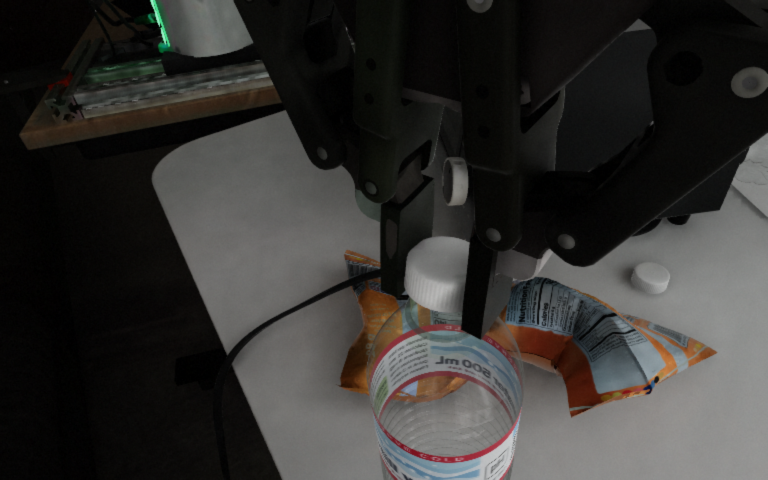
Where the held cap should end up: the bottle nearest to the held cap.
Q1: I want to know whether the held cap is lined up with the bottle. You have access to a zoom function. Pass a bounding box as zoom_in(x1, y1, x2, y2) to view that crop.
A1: zoom_in(350, 200, 520, 370)
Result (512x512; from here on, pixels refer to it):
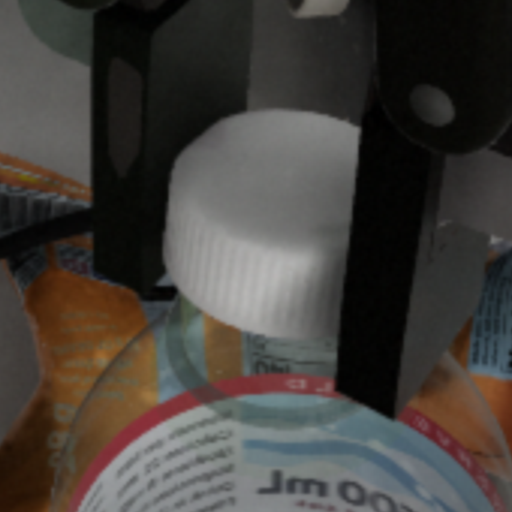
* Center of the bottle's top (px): (283, 327)
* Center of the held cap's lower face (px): (283, 254)
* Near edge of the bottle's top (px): (284, 422)
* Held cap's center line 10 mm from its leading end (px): (293, 184)
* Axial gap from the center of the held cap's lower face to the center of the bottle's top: 12.5 mm
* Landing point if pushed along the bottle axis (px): (284, 329)
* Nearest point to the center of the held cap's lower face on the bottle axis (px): (282, 252)

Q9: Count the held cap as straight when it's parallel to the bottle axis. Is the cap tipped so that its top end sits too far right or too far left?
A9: right

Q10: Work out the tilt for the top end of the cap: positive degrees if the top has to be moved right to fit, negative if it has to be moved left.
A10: -6.6°

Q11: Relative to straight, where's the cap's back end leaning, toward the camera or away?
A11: It's leaning away from the camera.

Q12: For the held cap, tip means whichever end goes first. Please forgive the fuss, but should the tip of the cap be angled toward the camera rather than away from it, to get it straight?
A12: No
